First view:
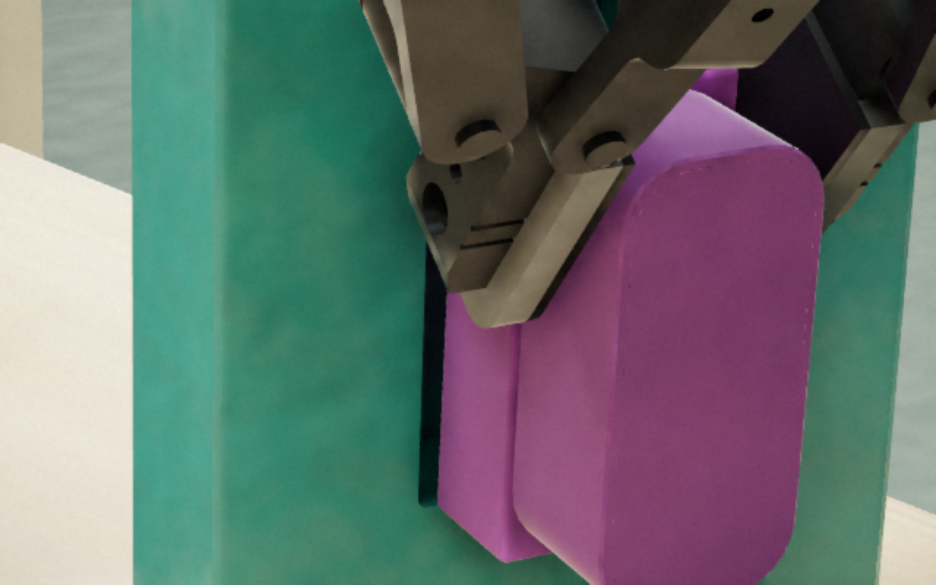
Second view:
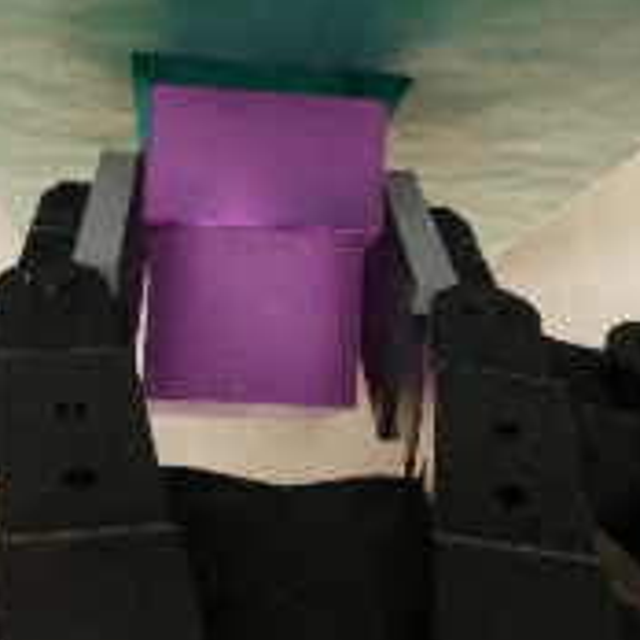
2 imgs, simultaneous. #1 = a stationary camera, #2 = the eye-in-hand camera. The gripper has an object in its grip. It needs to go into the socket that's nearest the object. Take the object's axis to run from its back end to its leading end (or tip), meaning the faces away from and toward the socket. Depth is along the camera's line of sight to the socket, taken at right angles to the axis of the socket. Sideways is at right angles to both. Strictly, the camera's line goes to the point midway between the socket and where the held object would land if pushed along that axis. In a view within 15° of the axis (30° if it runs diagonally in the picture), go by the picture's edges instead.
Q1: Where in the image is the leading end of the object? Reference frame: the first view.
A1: [550, 269]
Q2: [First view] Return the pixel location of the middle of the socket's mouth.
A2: [547, 246]
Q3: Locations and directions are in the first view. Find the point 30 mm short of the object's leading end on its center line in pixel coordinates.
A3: [672, 356]
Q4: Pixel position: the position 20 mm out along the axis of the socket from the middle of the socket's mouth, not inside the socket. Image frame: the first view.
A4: [625, 299]
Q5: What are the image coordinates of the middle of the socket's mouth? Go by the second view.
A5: [254, 141]
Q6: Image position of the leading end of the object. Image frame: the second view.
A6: [252, 153]
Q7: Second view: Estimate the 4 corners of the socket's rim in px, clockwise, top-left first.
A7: [130, 51], [416, 76], [338, 203], [141, 188]
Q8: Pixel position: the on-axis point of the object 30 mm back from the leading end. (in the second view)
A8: [243, 349]
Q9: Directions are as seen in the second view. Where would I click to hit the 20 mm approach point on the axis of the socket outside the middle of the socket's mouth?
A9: [246, 272]
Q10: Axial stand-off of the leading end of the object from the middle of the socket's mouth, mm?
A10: 1 mm
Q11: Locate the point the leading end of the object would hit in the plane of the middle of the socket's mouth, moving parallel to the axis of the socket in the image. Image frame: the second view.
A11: [252, 147]
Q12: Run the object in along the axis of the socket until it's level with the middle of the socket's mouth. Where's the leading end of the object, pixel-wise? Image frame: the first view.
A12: [546, 266]
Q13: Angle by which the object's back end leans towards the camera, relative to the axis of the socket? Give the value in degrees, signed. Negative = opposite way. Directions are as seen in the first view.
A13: -1
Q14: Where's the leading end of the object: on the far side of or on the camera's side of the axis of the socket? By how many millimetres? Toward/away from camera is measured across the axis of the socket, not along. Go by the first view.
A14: Far side, 2 mm
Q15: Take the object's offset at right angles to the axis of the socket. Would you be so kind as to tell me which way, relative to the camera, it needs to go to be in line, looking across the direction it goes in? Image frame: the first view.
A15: Toward the camera
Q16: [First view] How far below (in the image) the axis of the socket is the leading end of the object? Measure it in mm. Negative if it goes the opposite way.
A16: 2
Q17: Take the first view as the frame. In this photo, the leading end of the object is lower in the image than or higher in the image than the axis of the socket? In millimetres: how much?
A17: Lower, 2 mm
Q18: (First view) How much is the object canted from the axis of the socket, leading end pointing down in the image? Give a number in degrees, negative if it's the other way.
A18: -1
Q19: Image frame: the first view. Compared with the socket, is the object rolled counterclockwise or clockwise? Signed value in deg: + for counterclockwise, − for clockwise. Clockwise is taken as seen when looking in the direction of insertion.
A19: 0
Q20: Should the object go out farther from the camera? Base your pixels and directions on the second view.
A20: No
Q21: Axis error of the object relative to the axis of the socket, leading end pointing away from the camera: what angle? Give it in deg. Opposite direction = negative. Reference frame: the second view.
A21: -1
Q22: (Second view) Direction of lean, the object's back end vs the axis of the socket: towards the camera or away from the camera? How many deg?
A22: Away, 1°
